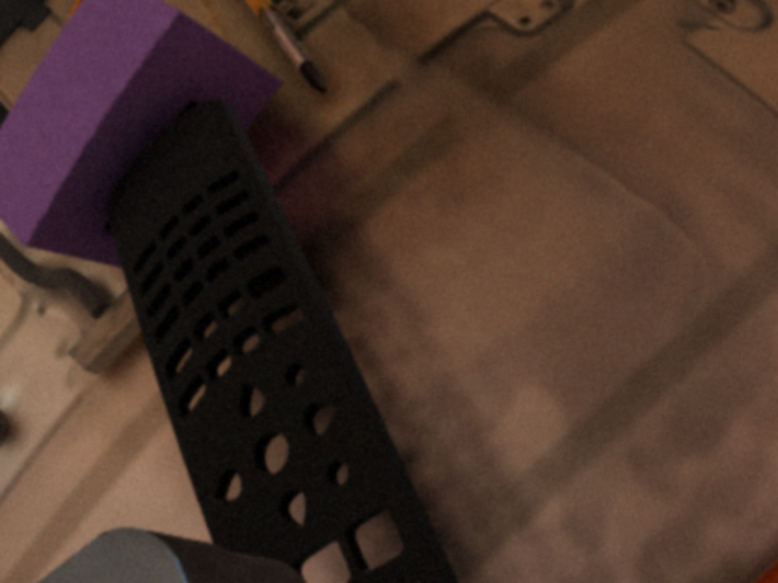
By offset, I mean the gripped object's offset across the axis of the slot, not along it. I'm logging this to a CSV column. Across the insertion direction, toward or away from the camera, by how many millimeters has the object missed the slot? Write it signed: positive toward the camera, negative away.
8

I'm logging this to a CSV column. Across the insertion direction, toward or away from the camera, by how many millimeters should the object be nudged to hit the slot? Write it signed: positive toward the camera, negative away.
-8

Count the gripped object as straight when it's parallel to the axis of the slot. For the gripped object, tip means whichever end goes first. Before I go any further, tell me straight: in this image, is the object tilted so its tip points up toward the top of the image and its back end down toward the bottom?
Yes

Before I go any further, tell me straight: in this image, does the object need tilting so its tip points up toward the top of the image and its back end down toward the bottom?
No

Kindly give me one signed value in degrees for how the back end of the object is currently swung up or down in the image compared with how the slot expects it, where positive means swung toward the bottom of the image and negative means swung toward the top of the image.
+18°

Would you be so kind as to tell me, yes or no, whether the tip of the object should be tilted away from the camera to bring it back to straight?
No

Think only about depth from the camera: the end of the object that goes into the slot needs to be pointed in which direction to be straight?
Toward the camera

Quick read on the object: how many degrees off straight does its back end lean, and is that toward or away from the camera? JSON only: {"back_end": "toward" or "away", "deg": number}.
{"back_end": "toward", "deg": 8}

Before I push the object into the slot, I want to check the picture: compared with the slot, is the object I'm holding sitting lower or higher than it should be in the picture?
higher

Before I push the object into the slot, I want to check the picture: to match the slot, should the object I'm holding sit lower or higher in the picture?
lower

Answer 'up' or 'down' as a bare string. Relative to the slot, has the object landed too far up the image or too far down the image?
up
